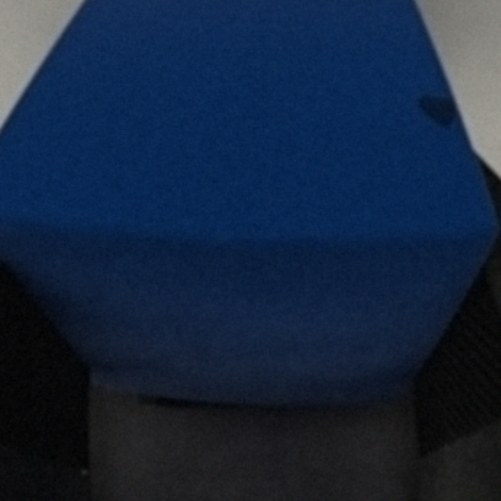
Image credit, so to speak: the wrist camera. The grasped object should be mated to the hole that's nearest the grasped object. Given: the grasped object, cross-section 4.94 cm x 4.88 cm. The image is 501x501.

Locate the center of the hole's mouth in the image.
[267, 301]
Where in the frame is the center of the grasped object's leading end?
[254, 278]
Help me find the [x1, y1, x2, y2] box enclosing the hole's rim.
[137, 211, 402, 404]
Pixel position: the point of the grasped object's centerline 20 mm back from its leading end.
[247, 214]
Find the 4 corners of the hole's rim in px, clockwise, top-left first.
[167, 221], [364, 211], [402, 395], [137, 404]
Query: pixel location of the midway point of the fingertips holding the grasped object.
[234, 148]
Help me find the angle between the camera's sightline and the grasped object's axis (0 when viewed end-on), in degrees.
30.0
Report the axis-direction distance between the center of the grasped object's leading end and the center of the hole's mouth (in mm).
16.1
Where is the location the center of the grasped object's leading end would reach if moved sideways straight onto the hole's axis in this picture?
[263, 255]
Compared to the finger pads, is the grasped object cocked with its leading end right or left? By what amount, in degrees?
1.0 degrees right
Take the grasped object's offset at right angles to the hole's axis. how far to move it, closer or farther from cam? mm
farther, 5.2 mm
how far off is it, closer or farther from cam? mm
closer, 5.2 mm
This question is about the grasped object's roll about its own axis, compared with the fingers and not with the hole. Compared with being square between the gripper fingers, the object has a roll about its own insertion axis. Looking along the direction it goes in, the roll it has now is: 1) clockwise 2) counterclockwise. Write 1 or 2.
1
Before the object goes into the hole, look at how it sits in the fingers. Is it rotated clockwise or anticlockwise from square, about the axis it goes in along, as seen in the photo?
It's rotated clockwise from square.
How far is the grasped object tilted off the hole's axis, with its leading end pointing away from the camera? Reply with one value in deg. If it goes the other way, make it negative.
6.4
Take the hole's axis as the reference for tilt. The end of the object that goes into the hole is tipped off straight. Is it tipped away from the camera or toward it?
away
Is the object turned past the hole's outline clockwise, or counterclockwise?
clockwise
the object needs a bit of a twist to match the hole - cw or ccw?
ccw
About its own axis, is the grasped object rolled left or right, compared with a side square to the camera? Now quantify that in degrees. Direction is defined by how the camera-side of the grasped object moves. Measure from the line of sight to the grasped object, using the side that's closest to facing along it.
9.3 degrees left
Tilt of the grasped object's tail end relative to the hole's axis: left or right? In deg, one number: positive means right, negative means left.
0.0
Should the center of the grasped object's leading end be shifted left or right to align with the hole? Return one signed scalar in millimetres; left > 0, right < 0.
-2.1
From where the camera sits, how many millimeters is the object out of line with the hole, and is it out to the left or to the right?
2.1 mm, to the left
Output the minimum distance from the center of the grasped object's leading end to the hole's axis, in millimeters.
5.6
